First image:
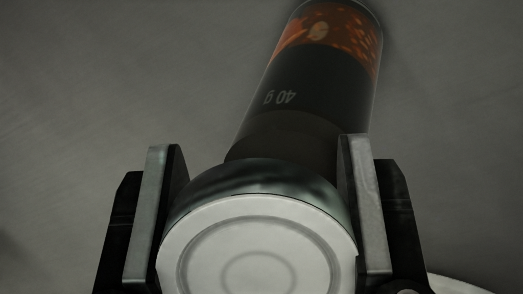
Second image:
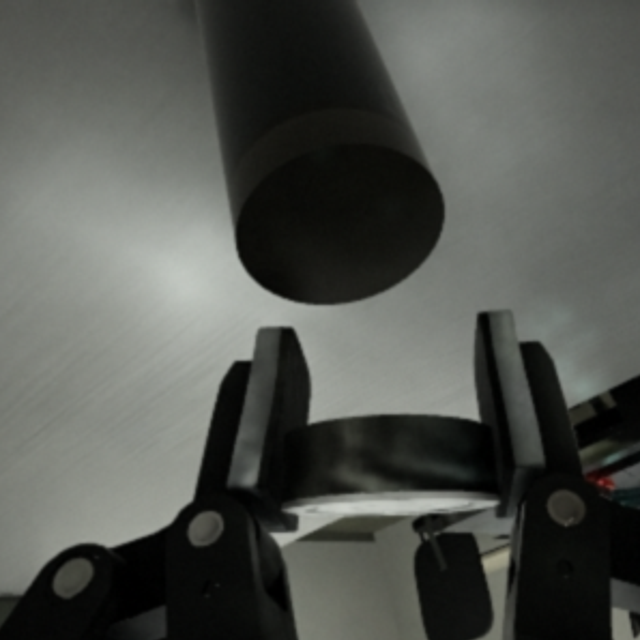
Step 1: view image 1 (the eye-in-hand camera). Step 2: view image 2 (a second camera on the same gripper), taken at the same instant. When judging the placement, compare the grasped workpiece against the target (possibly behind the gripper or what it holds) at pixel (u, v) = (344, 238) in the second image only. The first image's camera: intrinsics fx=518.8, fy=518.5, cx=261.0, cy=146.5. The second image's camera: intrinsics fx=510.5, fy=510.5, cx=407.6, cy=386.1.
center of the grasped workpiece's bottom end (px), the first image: (259, 237)
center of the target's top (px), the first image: (288, 184)
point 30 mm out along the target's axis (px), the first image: (263, 268)
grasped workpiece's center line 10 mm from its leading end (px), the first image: (258, 270)
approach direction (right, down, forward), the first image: [0.25, -0.64, 0.73]
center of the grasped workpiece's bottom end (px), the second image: (389, 440)
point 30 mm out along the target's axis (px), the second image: (384, 368)
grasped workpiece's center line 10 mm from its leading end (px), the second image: (391, 492)
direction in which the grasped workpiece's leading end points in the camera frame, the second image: [-0.04, -0.95, 0.30]
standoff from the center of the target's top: 35.3 mm
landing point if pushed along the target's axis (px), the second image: (349, 298)
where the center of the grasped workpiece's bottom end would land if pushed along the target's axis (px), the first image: (293, 136)
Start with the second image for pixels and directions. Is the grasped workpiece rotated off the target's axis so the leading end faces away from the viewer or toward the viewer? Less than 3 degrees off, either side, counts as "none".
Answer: toward
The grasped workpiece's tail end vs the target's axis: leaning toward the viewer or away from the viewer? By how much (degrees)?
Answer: 9.3 degrees away
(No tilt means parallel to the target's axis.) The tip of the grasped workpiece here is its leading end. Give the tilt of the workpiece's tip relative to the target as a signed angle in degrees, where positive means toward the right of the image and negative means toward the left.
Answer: +14.4°
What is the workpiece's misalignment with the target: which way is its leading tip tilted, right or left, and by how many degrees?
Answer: Right, 14.4 degrees
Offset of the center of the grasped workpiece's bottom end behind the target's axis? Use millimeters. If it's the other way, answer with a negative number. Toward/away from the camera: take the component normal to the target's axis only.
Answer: +18.3
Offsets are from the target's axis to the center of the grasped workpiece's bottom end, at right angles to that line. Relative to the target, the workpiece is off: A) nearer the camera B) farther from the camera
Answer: B
